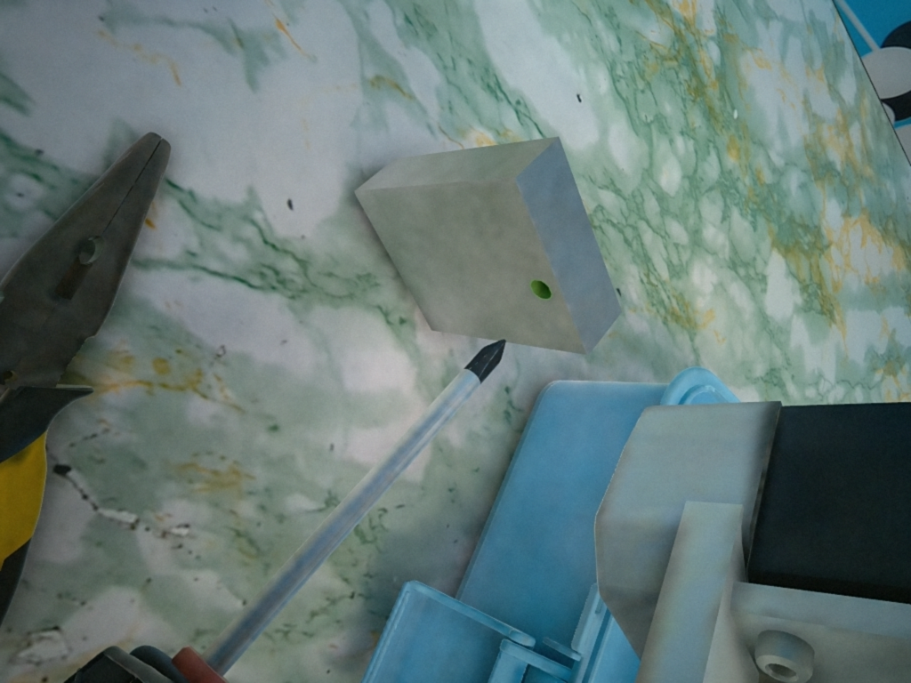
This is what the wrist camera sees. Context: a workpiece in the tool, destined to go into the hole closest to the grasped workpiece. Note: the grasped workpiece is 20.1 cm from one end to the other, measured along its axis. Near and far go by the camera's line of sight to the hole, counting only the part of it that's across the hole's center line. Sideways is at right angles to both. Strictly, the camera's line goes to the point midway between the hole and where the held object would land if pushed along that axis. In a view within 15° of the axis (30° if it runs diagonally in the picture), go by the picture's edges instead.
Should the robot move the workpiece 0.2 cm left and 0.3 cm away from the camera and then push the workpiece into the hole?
Yes. It's already straight, so go ahead.
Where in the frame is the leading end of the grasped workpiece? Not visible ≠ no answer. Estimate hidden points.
(504, 340)
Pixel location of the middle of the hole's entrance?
(540, 289)
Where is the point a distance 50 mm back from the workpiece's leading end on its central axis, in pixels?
(381, 477)
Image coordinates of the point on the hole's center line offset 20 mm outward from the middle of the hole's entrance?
(501, 334)
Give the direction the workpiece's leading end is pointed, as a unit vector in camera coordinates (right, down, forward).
[0.61, -0.63, 0.48]
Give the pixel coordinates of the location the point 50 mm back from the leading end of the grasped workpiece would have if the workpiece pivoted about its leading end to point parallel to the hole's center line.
(382, 479)
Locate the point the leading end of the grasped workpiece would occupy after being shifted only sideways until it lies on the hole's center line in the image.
(495, 341)
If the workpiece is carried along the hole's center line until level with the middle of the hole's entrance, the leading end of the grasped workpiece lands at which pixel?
(550, 288)
